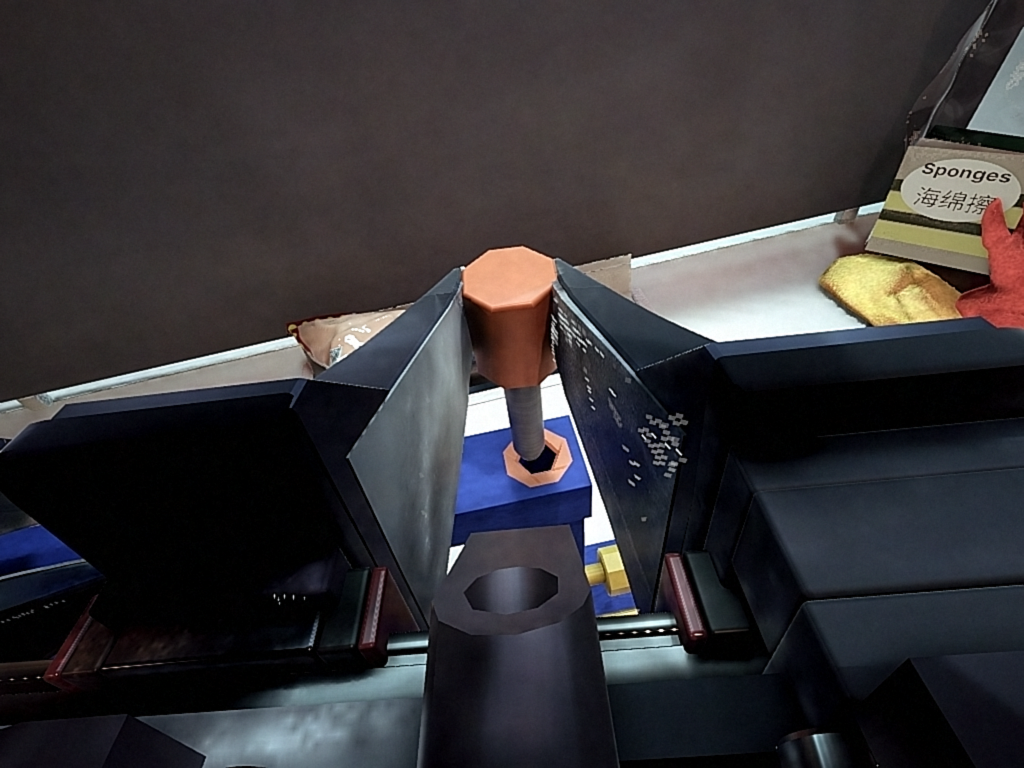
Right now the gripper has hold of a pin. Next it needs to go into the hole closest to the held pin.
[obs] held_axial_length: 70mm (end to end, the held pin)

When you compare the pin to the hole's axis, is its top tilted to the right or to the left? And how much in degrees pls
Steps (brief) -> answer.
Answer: Bottom at (530, 452)
50 mm back along its center line: (516, 341)
If it were straight, that would be at (512, 334)
The difference has a component of 3.1 px to the right
At about 4.17 px/mm, that's 3.1 / 4.17 = 0.7 mm
Its top leans asin(0.7 / 50) = 1° that way, so its bottom points to the left
=> 1° right

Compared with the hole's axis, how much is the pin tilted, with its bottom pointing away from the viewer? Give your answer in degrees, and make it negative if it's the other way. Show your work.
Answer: Bottom at (530, 452)
50 mm back along its center line: (516, 341)
If it were straight, that would be at (512, 334)
The difference has a component of 7.3 px toward the viewer
At about 2.8 px/mm, that's 7.3 / 2.8 = 2.6 mm
Its top leans asin(2.6 / 50) = 3° that way, so its bottom points away from the viewer
=> 3

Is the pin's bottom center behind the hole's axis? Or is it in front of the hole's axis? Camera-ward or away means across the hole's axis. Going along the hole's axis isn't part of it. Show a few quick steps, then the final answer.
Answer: Bottom at (530, 452), hole at (537, 456)
Gap along the axis ≈ 9.5 mm
Pushed straight in, it lands at (532, 468)
Its miss has a component of 11.2 px toward the viewer
Scale that way ≈ 2.53 px/mm
Offset = 11.2 / 2.53 = 4.4 mm
=> in front

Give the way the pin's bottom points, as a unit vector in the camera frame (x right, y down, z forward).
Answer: [0.09, 0.63, 0.77]

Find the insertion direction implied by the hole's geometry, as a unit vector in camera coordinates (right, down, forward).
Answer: [0.11, 0.67, 0.73]

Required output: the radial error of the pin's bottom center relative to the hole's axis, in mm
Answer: 4.9
